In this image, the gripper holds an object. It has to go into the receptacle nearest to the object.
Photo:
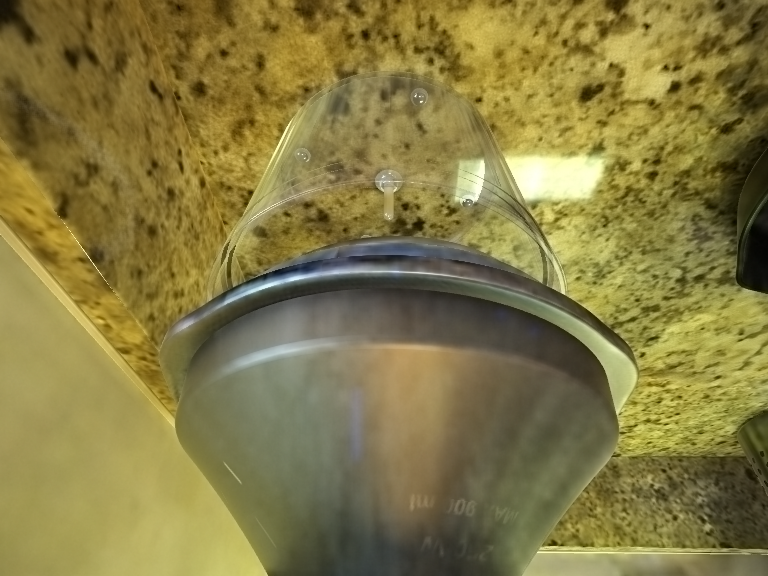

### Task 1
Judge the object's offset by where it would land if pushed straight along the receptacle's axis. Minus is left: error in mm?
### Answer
3 mm
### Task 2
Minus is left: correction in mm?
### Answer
-3 mm
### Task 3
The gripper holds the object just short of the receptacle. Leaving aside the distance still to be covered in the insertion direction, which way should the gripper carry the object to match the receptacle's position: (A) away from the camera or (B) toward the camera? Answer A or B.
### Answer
A
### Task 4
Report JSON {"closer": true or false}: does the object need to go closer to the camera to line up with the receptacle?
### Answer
{"closer": false}
